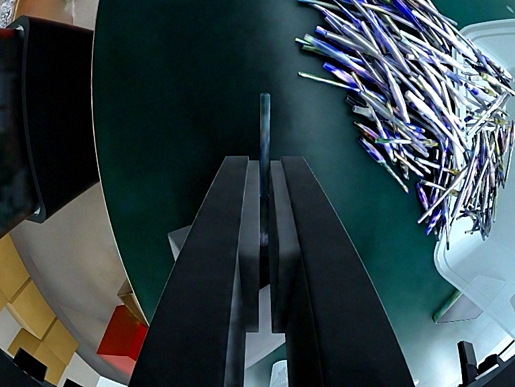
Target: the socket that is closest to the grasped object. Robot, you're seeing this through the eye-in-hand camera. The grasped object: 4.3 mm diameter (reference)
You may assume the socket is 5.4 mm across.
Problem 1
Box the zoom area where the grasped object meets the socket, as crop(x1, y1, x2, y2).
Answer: crop(190, 170, 310, 290)
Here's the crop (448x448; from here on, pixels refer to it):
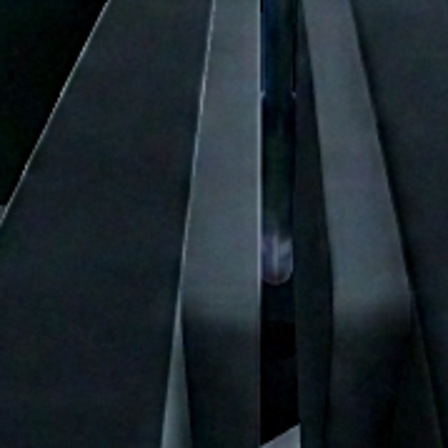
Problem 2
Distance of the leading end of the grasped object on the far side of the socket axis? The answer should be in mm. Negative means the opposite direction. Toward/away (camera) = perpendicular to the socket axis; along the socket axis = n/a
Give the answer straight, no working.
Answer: 7
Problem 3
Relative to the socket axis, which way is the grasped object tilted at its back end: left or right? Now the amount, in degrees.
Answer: 1 deg right
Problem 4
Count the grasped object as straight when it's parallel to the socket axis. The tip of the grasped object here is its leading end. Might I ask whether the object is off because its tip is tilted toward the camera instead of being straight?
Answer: No
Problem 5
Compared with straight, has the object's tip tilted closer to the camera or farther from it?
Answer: Farther from the camera.
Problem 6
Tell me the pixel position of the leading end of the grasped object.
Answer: [275, 274]
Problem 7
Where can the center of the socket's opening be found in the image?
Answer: [276, 339]
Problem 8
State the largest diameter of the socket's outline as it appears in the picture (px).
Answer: 60
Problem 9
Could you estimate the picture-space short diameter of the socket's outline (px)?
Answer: 39
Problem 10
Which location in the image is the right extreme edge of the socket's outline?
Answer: [307, 338]
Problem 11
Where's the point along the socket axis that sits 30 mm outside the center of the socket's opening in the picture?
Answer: [268, 21]
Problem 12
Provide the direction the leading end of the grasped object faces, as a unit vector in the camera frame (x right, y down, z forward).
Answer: [0.01, 0.79, 0.61]
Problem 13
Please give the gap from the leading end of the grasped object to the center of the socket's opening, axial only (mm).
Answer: 2
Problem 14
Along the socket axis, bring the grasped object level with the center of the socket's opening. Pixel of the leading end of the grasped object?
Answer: [275, 290]
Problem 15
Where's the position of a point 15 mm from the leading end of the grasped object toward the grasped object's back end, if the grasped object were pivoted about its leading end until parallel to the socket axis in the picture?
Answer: [271, 135]
